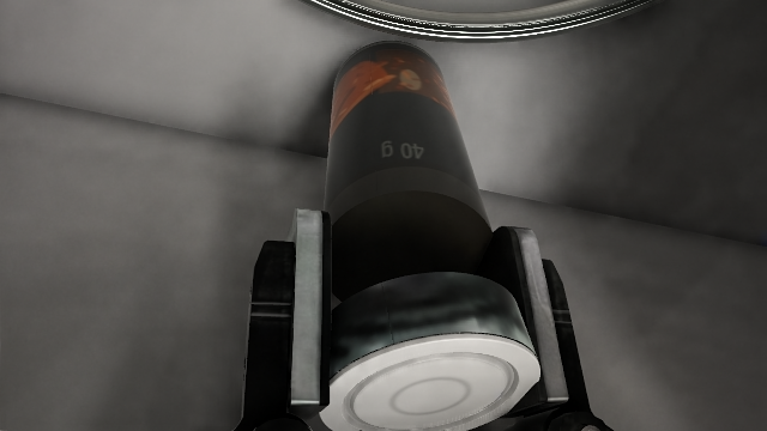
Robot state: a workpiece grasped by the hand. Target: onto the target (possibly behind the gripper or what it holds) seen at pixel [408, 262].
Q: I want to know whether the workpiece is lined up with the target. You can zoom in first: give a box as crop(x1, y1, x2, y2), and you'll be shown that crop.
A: crop(220, 61, 590, 431)
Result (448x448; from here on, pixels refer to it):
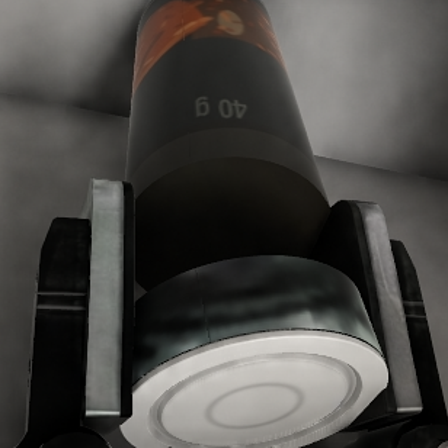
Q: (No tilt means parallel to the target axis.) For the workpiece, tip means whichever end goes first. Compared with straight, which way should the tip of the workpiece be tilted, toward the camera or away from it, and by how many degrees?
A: Away from the camera, 9°
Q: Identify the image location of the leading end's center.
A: (238, 332)
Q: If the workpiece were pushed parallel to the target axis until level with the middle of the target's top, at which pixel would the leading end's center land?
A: (229, 243)
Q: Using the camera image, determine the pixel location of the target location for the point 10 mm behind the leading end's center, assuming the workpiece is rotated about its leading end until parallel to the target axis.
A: (244, 385)
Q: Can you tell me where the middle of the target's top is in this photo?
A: (227, 244)
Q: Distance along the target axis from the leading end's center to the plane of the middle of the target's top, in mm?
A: 21.1 mm
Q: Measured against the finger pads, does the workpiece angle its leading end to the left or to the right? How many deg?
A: 1° left
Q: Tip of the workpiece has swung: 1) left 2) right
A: 1
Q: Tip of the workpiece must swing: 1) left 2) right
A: 2
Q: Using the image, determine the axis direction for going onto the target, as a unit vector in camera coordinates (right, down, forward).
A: [-0.04, -0.62, 0.78]
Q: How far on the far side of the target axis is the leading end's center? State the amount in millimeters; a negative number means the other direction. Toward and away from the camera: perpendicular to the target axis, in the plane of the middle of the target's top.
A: -0.2
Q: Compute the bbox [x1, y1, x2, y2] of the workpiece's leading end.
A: [113, 255, 361, 391]
